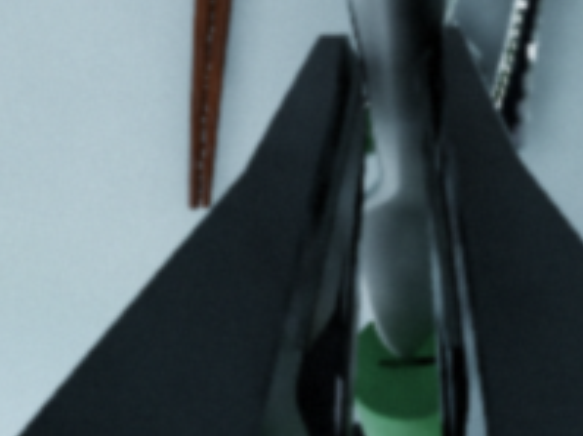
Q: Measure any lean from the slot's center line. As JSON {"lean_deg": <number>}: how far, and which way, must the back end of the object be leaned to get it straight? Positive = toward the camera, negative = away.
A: {"lean_deg": -13}
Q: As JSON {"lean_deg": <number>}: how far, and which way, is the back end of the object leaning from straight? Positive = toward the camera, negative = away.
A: {"lean_deg": 13}
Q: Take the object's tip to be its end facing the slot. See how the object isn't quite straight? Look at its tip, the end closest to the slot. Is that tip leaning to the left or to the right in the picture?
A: Left
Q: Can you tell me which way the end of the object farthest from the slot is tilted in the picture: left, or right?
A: Right
